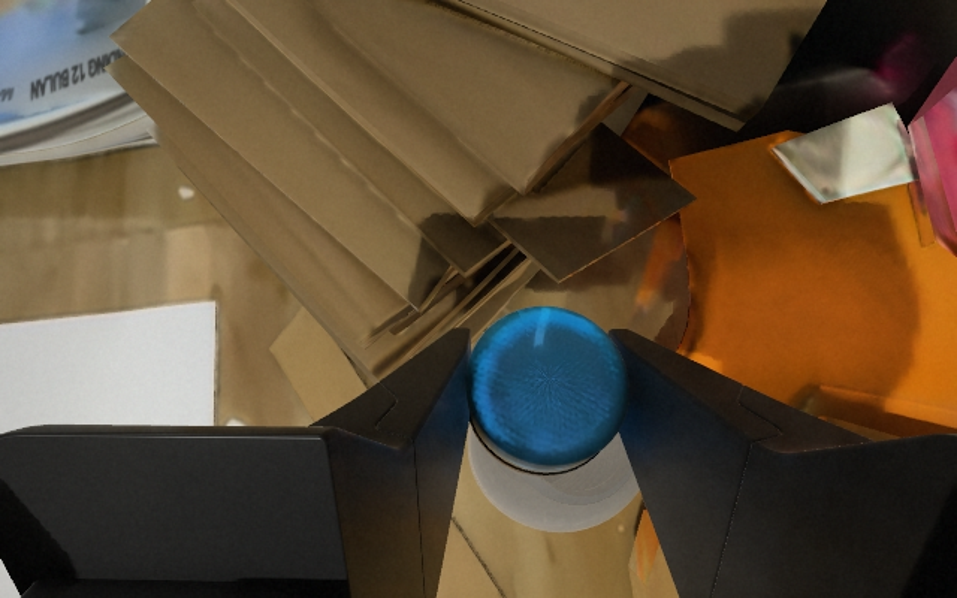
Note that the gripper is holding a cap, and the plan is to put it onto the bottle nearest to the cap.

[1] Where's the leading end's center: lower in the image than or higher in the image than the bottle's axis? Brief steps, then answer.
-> Leading end at [539, 399], bottle at [581, 439]
Gap along the axis ≈ 14.8 mm
Pushed straight on, it lands at [533, 400]
Its miss has a component of 39.4 px up in the image
Scale that way ≈ 4.23 px/mm
Offset = 39.4 / 4.23 = 9.3 mm
Final answer: Higher

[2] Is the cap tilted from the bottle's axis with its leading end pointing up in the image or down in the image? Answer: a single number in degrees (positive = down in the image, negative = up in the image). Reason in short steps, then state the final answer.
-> Leading end at [539, 399]
10 mm back along its center line: [545, 386]
If it were straight, that would be at [544, 397]
The difference has a component of 10.9 px up in the image
At about 5.16 px/mm, that's 10.9 / 5.16 = 2.1 mm
Its back end leans asin(2.1 / 10) = 12° that way, so its leading end points down in the image
Final answer: 12

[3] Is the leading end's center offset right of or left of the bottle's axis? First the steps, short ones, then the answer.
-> Leading end at [539, 399], bottle at [581, 439]
Gap along the axis ≈ 14.8 mm
Pushed straight on, it lands at [533, 400]
Its miss has a component of 46.1 px left
Scale that way ≈ 4.11 px/mm
Offset = 46.1 / 4.11 = 11.2 mm
Final answer: Left

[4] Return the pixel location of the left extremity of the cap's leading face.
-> [465, 398]
